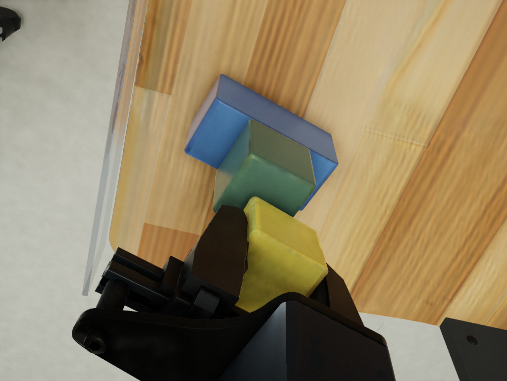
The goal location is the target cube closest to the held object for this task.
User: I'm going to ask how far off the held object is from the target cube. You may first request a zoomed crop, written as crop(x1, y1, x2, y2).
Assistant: crop(120, 90, 400, 370)
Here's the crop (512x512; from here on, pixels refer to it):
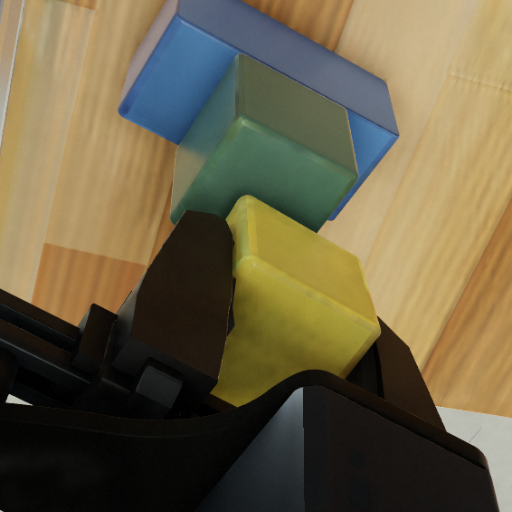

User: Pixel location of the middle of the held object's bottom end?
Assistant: [264, 281]

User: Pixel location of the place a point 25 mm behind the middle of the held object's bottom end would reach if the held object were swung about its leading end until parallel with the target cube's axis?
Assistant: [267, 365]

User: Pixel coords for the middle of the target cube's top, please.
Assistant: [263, 202]

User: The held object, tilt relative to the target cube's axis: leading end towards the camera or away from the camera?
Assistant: away

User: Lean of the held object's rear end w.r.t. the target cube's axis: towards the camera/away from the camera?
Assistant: towards

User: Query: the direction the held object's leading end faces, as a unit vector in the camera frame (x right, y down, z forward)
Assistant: [-0.02, -0.38, 0.92]

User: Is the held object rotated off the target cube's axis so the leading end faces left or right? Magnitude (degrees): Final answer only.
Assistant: left, 2 deg

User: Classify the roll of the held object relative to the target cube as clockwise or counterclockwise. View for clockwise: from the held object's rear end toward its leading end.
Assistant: clockwise

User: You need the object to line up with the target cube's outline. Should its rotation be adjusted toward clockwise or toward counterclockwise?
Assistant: It should be adjusted toward counterclockwise.

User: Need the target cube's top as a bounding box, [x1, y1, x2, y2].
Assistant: [166, 115, 362, 279]

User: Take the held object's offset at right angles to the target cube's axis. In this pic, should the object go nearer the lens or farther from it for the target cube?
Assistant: Nearer

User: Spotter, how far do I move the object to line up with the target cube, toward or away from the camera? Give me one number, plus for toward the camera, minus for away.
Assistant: +13.6 mm
